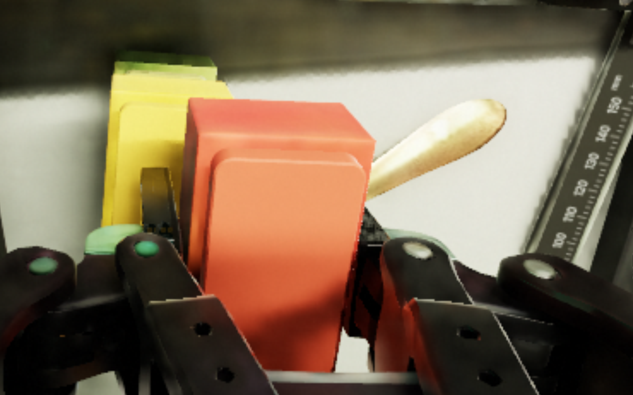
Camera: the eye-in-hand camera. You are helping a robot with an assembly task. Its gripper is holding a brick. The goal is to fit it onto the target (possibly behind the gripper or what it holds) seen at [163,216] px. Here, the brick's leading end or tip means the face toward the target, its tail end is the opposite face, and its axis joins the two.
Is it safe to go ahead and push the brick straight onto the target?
Not yet. Tilt the brick's tail end 6 degrees closer to the camera, pivoting on its leading end. Shift the brick 19.0 mm left and 3.2 mm farther from the camera. Then push it straight on.
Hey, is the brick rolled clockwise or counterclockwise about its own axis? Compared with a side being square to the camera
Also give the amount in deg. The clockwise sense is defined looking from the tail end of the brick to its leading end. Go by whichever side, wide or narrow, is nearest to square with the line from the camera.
clockwise, 22 degrees
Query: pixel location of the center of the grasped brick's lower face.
(249, 234)
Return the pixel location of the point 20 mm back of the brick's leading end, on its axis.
(268, 290)
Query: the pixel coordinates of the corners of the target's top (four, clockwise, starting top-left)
(118, 103), (228, 111), (205, 321), (103, 313)
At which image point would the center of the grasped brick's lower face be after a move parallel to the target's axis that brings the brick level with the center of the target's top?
(233, 190)
